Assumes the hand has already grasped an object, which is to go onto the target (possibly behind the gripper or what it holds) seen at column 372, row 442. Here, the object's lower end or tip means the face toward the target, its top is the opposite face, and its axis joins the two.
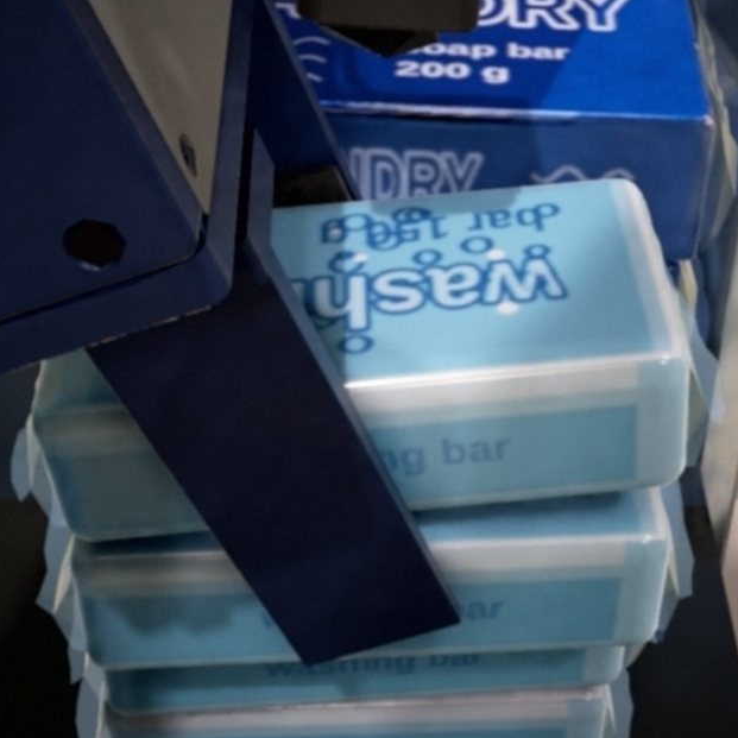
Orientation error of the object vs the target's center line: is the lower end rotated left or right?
Right
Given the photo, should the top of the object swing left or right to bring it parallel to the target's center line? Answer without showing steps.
Right
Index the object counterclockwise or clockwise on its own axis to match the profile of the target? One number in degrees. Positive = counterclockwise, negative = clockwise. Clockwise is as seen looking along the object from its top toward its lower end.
1
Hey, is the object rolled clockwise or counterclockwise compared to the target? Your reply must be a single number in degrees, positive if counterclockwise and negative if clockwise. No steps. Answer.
-1
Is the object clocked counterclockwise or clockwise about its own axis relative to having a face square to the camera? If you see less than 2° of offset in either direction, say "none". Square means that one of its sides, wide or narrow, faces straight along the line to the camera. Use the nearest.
Clockwise
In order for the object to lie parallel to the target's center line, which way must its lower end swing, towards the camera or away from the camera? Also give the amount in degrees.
Towards, 1°
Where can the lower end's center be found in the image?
x=376, y=416
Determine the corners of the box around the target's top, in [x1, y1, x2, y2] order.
[73, 348, 668, 555]
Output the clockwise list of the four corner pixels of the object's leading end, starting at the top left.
x=110, y=351, x=632, y=303, x=680, y=491, x=74, y=549
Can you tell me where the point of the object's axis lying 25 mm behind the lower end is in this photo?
x=360, y=298
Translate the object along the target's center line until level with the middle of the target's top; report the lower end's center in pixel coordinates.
x=376, y=443
